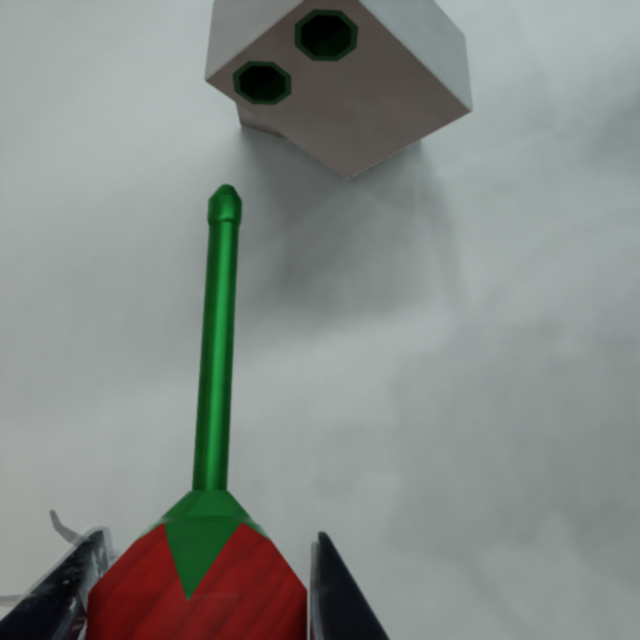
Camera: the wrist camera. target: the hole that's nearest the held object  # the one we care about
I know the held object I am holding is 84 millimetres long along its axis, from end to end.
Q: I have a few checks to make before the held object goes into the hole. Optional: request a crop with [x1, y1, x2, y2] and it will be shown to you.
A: [40, 10, 400, 370]
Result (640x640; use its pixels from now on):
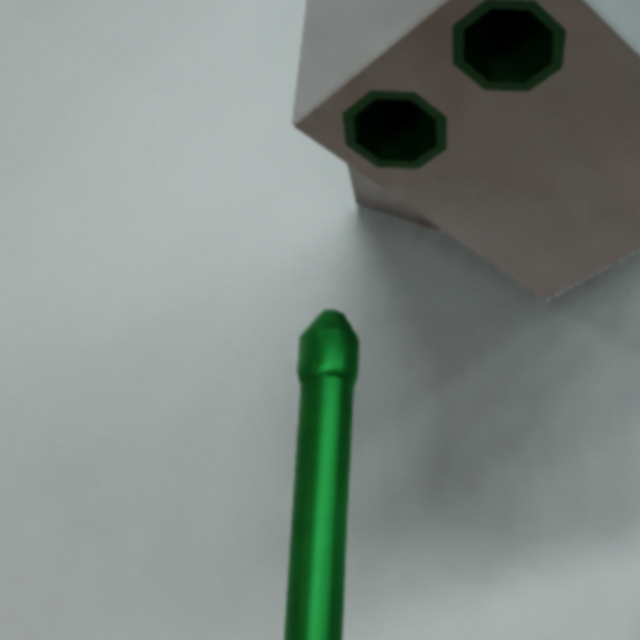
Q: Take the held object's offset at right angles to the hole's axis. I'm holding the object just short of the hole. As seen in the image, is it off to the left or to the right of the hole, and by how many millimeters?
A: To the left, 5.3 mm
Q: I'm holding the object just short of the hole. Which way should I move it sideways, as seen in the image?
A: Right.
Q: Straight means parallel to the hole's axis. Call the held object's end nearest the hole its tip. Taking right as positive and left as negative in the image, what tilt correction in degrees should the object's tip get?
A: 2°
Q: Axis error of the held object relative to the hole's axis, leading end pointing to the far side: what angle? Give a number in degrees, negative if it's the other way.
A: -3
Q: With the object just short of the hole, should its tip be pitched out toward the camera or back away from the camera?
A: Back away from the camera
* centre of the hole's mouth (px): [395, 131]
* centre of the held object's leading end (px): [331, 314]
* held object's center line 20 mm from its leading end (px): [322, 489]
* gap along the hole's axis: 26.6 mm
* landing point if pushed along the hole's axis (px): [349, 122]
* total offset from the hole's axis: 5.3 mm
